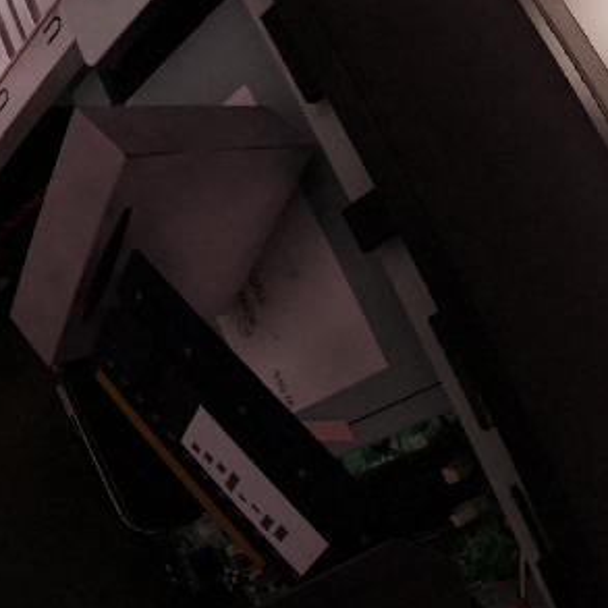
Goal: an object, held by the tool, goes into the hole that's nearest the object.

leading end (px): (109, 310)
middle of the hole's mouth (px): (104, 269)
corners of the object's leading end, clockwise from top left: (132, 250), (137, 249), (91, 364), (85, 365)
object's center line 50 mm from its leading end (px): (283, 505)
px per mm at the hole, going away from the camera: 2.7
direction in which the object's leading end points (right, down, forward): [-0.67, -0.66, 0.35]
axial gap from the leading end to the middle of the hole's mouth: 11 mm
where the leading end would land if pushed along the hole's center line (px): (79, 275)
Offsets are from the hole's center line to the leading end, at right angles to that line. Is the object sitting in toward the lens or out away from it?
in
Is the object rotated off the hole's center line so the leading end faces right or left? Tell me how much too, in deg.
0 degrees
